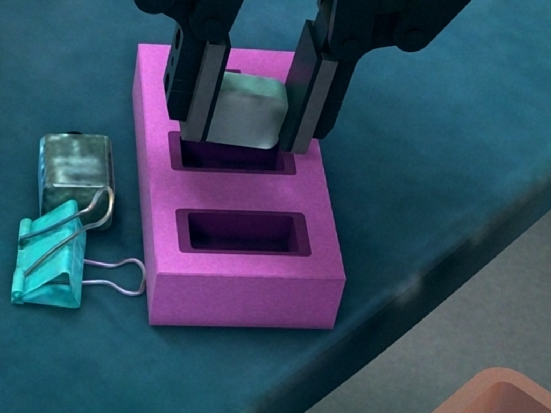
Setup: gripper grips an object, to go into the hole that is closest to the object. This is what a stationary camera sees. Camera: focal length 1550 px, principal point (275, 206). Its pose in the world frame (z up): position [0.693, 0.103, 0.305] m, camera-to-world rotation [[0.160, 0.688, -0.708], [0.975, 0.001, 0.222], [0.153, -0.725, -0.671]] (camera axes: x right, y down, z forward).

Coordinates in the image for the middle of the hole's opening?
(232, 152)
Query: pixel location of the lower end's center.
(233, 135)
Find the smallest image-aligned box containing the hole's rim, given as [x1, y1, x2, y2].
[179, 134, 285, 171]
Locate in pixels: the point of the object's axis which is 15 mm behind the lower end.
(244, 99)
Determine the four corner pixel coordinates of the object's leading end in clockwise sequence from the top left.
(192, 119), (271, 130), (273, 150), (194, 139)
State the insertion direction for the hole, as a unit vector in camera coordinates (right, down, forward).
[-0.15, 0.73, 0.67]
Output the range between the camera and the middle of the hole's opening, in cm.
49.5 cm
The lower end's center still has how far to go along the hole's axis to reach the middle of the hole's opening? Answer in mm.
4 mm
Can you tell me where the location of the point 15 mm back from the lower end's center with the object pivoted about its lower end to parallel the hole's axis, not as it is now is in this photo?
(239, 98)
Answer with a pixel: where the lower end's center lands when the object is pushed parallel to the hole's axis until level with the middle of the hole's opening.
(231, 143)
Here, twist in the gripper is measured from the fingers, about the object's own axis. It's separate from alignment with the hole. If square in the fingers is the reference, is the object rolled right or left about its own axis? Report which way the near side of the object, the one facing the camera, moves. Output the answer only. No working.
left
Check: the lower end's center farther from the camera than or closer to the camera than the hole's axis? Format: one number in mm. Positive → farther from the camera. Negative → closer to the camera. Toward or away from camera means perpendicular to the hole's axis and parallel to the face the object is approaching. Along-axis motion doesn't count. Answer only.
+4
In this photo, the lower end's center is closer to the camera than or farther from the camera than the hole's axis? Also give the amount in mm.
4 mm farther
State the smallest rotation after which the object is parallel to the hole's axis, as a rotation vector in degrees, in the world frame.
[6, 0, 0]
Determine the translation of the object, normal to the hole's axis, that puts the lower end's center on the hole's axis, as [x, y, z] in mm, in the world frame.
[4.4, -0.5, 0.0]
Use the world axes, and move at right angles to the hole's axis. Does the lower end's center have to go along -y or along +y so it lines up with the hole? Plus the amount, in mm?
1 mm -y
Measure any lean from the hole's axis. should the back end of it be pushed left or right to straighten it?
left
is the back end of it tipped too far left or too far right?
right
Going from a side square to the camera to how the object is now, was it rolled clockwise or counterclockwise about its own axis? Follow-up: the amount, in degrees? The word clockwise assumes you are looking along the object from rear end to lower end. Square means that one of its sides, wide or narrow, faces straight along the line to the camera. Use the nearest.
15° counterclockwise
